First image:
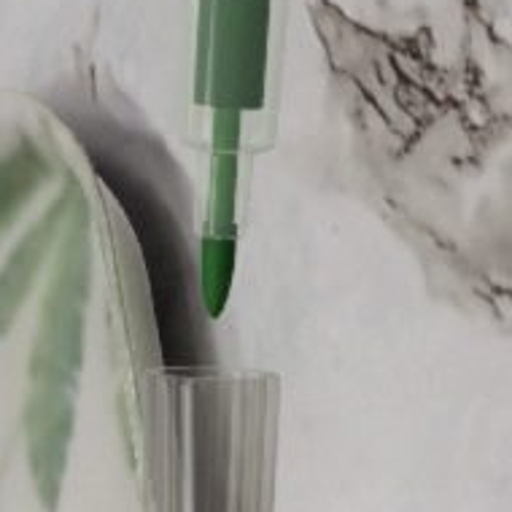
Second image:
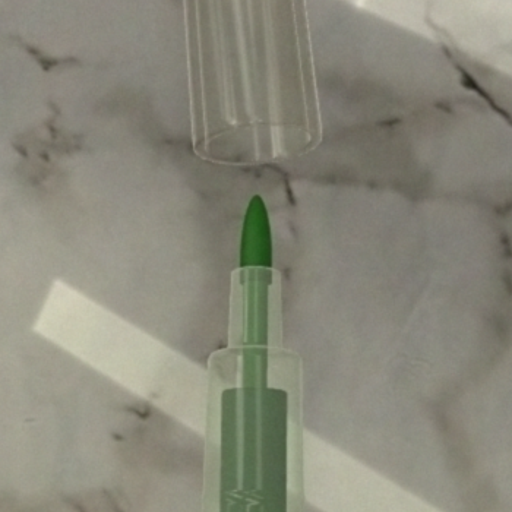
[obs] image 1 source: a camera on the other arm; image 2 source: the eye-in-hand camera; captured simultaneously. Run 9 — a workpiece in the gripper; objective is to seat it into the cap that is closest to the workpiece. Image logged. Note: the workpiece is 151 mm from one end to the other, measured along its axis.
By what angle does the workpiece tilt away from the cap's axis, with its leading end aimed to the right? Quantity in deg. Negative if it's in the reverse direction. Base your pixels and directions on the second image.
6
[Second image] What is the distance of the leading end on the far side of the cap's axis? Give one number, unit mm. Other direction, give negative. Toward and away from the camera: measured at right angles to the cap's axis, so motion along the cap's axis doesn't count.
0
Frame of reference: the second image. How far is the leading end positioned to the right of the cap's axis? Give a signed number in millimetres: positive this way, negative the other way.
0
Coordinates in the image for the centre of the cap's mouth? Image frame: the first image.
(212, 373)
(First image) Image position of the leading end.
(214, 319)
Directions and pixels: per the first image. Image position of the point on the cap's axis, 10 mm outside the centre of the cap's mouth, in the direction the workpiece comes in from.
(215, 241)
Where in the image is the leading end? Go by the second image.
(256, 194)
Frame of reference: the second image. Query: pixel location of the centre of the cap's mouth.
(258, 144)
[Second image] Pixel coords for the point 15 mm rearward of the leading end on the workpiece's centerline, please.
(254, 379)
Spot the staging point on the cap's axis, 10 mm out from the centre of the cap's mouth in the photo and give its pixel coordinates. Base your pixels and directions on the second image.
(270, 264)
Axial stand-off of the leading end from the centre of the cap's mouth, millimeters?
4 mm
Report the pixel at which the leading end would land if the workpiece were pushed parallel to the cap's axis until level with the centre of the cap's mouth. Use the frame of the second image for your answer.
(251, 144)
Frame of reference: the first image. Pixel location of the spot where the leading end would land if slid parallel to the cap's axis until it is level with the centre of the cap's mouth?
(212, 374)
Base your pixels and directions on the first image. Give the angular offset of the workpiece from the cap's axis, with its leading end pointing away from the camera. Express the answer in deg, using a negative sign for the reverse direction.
6
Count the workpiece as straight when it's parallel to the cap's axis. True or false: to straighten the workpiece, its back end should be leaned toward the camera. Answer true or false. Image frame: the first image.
false
